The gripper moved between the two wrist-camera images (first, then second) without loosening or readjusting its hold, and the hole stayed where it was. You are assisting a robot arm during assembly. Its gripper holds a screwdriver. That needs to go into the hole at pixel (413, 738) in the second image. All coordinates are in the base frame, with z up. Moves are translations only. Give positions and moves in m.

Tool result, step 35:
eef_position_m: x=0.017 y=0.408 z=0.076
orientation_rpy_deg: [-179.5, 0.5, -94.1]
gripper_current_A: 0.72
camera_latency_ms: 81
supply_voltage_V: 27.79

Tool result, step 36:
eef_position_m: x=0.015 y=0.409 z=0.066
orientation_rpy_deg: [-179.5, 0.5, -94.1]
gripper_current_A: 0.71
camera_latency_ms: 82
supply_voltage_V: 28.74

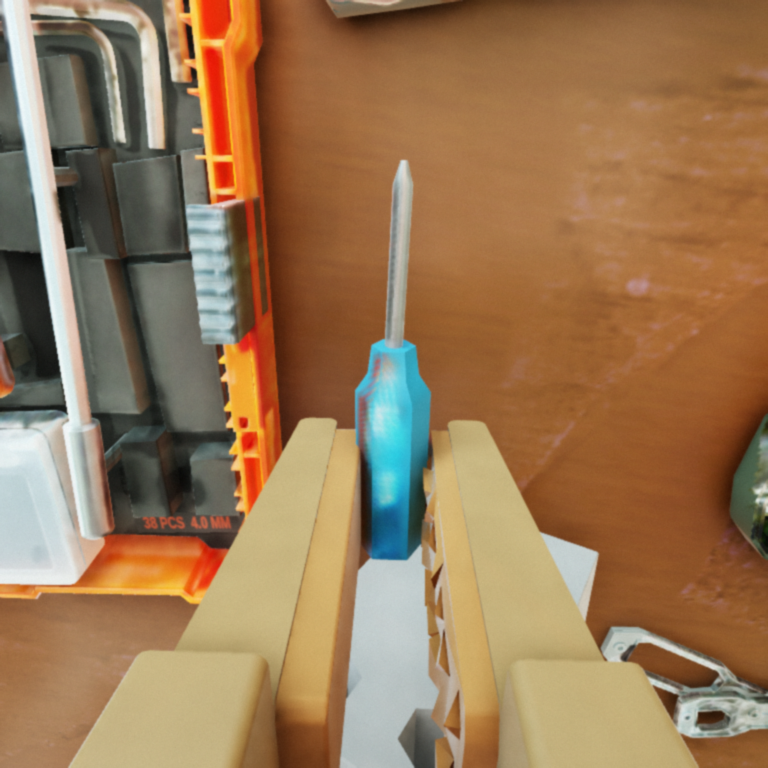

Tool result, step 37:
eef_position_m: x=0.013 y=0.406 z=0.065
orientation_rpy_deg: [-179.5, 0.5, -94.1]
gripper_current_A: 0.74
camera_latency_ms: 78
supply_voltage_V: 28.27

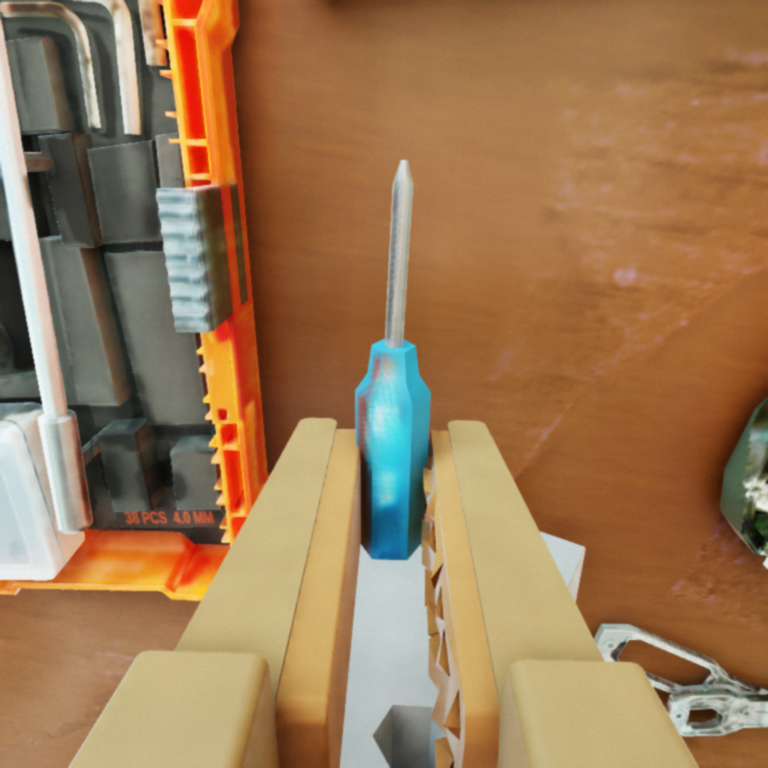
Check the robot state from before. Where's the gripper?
x=0.013 y=0.406 z=0.065
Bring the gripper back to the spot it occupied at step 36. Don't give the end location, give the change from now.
x=0.002 y=0.003 z=0.001
